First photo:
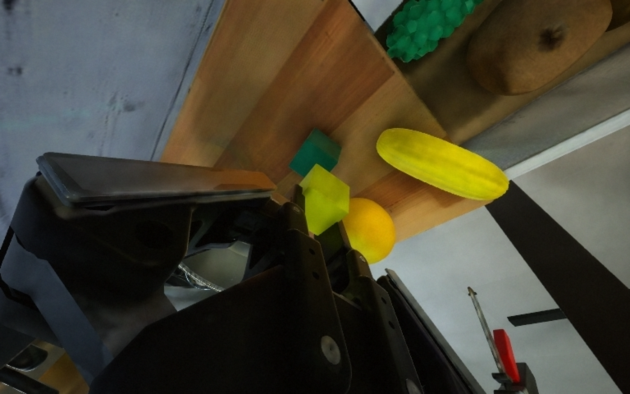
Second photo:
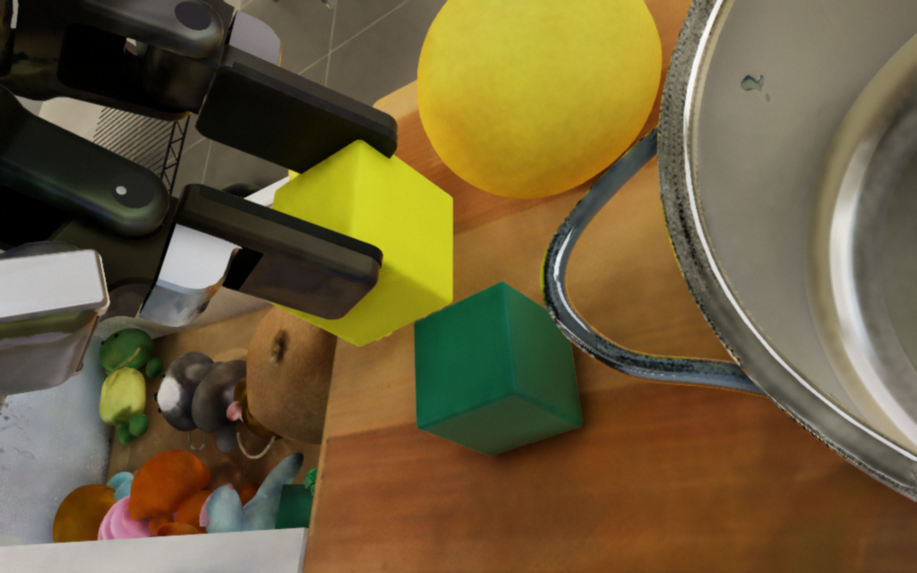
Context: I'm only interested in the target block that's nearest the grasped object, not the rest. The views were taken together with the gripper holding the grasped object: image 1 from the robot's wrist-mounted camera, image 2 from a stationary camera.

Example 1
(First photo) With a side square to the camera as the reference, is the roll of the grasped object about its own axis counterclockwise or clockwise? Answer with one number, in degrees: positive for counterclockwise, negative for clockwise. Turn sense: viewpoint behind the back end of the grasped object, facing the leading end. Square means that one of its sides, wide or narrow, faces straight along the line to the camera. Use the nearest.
-25
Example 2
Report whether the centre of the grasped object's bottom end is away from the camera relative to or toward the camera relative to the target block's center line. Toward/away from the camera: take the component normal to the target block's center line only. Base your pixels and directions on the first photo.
Away
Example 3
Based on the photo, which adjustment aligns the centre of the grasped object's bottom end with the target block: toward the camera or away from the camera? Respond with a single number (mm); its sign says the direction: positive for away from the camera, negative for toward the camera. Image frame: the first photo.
-4
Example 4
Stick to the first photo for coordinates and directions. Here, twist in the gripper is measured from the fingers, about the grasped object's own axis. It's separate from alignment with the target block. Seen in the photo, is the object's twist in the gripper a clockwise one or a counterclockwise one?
It's a counterclockwise twist.
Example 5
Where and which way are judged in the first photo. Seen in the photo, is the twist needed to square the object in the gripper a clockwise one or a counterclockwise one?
It's a clockwise twist.
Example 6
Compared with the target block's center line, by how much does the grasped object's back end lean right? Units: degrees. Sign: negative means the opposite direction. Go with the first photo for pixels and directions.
4
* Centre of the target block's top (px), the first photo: (312, 164)
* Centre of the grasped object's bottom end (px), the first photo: (321, 188)
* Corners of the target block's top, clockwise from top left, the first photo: (306, 138), (338, 162), (316, 187), (287, 166)
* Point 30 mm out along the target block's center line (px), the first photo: (301, 185)
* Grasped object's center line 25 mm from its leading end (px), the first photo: (316, 210)
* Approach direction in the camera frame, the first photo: [0.22, -0.58, 0.79]
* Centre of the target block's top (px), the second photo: (458, 353)
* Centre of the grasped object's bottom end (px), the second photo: (407, 273)
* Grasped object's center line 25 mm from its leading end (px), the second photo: (323, 222)
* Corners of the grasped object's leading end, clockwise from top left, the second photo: (367, 247), (455, 196), (455, 304), (360, 349)
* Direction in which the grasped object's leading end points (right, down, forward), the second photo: [0.66, 0.41, 0.62]
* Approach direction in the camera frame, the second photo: [0.63, 0.38, 0.67]
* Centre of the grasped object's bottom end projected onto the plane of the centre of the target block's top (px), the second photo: (457, 302)
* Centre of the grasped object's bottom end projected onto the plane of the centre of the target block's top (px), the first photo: (325, 175)
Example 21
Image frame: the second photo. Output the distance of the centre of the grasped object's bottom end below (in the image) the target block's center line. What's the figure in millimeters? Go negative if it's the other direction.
-11
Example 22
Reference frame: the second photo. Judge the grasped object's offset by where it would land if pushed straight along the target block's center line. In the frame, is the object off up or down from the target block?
up
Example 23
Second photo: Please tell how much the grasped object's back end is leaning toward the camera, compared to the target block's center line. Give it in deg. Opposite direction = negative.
-4
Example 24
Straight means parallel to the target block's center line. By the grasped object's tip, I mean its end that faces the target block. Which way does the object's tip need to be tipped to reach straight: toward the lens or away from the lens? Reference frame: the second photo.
Away from the lens, by 4°.
